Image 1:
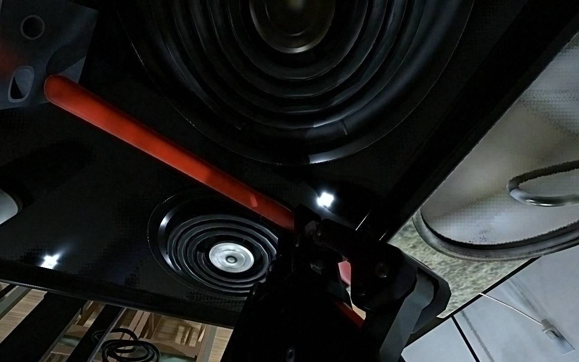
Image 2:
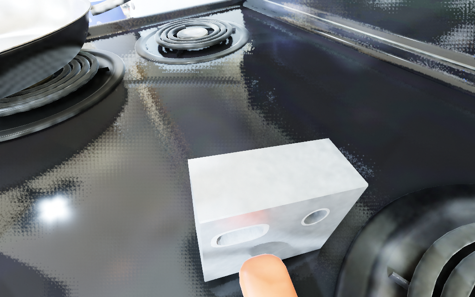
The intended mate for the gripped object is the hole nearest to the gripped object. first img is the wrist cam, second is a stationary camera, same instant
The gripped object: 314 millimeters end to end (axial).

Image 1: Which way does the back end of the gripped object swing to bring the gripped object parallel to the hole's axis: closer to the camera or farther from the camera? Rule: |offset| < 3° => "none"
none
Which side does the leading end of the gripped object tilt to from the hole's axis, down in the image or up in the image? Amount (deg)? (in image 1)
up, 1°
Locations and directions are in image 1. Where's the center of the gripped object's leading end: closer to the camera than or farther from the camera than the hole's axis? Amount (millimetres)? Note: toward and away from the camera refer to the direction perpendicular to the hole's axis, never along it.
farther, 2.9 mm
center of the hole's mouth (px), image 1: [21, 84]
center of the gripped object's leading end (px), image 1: [47, 83]
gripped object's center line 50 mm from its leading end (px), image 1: [138, 134]
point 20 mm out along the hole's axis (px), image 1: [63, 106]
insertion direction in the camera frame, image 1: [-0.82, -0.50, -0.30]
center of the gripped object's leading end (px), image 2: [257, 257]
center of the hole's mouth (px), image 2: [240, 235]
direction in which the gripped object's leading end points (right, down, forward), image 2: [-0.28, -0.66, 0.70]
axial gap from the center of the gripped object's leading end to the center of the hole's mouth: 6.7 mm
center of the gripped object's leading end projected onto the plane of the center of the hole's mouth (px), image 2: [251, 240]
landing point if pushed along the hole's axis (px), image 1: [34, 75]
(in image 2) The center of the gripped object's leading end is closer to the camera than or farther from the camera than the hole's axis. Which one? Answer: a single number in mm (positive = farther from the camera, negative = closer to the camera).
7.0
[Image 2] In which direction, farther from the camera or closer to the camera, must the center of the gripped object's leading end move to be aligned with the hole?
closer
